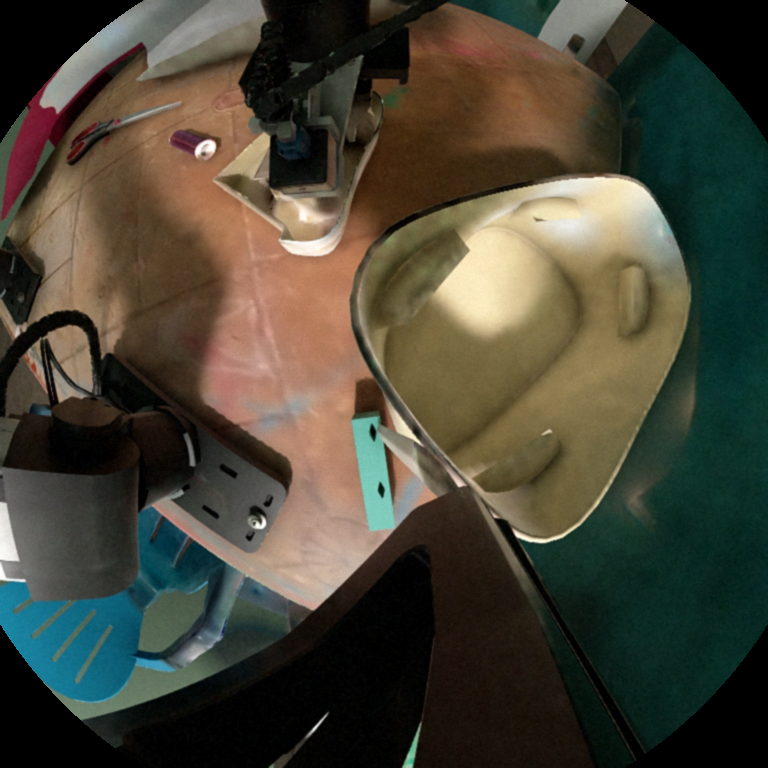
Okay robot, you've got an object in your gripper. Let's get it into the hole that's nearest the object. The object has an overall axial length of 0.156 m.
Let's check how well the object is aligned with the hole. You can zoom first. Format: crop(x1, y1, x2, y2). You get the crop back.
crop(330, 390, 430, 490)
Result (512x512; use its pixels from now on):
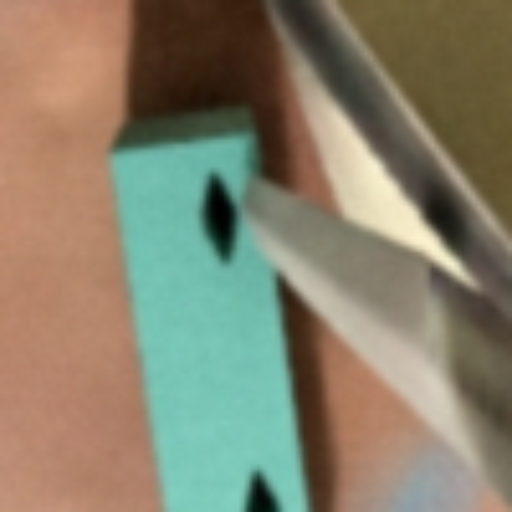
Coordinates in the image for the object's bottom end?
(249, 205)
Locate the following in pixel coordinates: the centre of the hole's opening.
(219, 218)
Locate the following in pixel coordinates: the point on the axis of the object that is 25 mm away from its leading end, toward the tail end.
(275, 229)
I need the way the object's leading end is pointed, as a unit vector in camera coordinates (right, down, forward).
[-0.12, 0.05, 0.99]
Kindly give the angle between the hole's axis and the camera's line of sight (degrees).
9.8
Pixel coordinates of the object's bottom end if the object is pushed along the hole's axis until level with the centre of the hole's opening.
(249, 202)
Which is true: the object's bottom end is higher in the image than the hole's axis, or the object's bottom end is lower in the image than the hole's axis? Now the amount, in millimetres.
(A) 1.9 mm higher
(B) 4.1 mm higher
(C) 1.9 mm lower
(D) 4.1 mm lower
A
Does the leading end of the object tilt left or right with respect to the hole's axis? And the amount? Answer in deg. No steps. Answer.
4.9° left
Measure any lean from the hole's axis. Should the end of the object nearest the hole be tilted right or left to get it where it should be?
right
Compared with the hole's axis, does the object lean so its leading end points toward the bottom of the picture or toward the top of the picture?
Down
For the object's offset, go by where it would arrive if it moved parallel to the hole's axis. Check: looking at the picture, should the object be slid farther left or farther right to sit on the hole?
Farther left
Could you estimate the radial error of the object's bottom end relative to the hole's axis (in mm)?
4.0
